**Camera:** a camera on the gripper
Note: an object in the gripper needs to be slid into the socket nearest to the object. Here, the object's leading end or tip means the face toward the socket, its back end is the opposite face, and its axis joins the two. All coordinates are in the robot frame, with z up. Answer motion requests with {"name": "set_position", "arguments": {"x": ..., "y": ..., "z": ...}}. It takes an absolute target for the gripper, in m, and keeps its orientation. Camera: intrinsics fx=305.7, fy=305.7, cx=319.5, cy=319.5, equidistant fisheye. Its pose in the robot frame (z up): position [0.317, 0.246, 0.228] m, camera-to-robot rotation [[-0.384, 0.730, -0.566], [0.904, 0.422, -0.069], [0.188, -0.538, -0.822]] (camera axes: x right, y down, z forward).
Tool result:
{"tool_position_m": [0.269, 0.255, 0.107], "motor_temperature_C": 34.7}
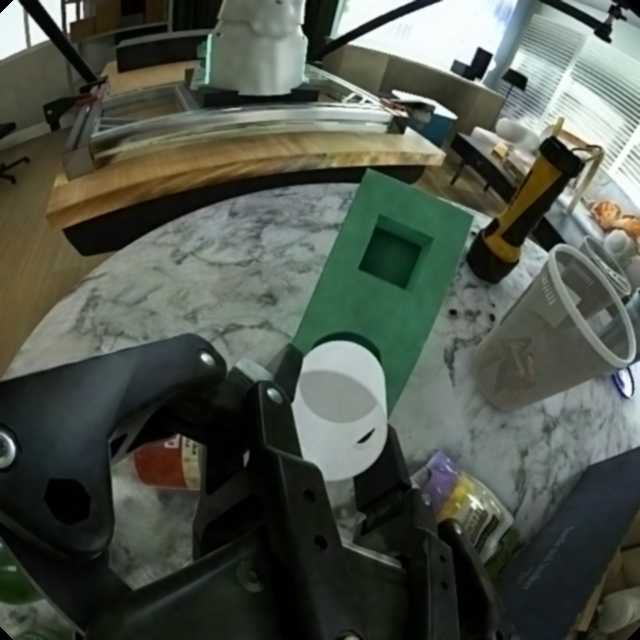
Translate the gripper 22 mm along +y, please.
{"name": "set_position", "arguments": {"x": 0.269, "y": 0.277, "z": 0.107}}
